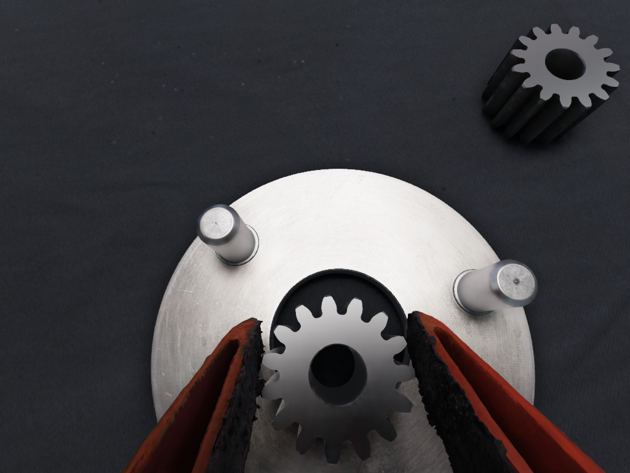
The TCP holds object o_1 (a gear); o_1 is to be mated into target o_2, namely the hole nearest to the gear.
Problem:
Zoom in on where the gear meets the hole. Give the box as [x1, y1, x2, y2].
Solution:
[150, 163, 460, 473]
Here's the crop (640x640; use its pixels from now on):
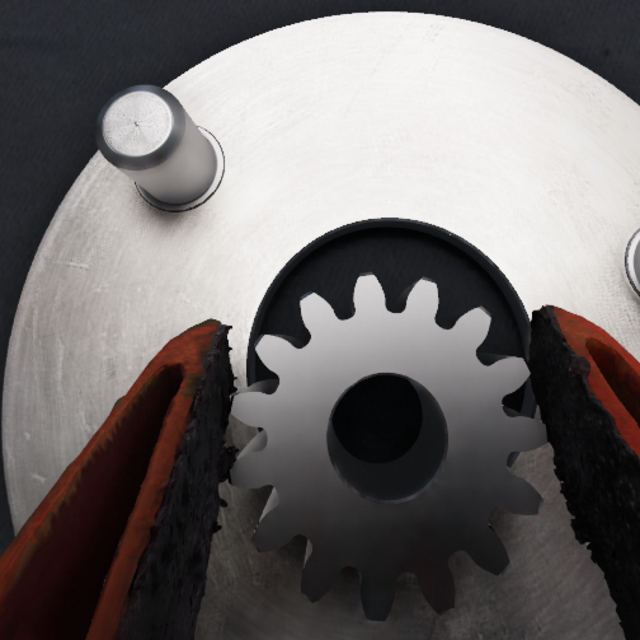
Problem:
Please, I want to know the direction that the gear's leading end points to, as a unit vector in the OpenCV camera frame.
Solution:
[0.00, 0.27, 0.96]
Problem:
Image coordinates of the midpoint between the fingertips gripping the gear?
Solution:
(381, 371)
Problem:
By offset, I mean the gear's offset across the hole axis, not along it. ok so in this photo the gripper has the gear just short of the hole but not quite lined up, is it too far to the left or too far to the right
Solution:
too far to the left
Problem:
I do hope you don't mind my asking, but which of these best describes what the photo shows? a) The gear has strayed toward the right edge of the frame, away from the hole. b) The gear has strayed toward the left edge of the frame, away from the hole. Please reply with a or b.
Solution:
b
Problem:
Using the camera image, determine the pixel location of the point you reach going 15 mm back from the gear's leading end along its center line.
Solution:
(382, 425)
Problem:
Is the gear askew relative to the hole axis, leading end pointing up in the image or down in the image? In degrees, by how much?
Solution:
1° up
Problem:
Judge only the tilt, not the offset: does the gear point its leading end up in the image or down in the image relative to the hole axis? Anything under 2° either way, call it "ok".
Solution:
ok
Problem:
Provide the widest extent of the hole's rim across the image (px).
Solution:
305
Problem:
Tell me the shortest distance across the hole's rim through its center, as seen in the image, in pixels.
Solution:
287
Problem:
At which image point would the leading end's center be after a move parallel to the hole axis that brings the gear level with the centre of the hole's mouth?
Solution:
(376, 412)
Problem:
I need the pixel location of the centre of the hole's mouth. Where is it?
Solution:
(392, 362)
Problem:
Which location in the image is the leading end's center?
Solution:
(376, 413)
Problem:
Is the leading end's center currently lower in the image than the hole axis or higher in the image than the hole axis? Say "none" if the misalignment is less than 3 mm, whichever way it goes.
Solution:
lower
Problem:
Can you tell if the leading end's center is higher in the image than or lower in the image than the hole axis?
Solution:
lower
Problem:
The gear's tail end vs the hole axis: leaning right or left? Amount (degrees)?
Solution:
1° right
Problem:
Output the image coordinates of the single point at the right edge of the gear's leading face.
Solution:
(503, 413)
